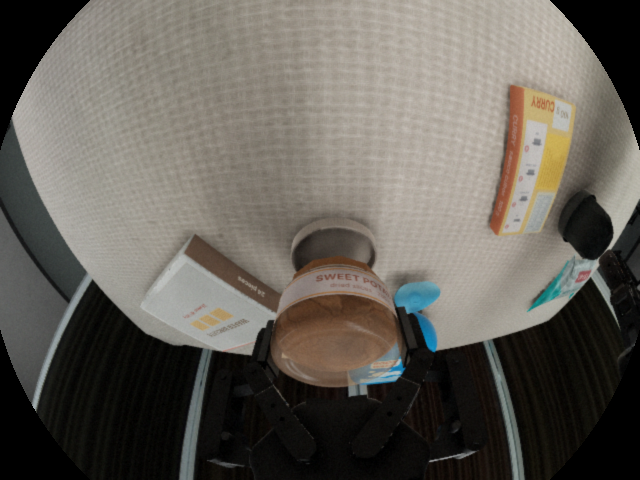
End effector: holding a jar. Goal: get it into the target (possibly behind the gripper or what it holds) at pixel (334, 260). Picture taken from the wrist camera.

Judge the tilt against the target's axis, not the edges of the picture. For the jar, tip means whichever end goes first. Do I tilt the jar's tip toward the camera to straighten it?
Yes.
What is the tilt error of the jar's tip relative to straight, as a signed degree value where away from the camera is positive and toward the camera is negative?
+13°
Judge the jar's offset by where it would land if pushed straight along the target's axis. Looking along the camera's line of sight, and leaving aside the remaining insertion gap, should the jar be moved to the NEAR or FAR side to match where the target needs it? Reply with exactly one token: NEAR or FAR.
FAR
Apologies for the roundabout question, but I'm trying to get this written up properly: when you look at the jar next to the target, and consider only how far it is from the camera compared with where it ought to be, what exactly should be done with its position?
Move it farther from the camera
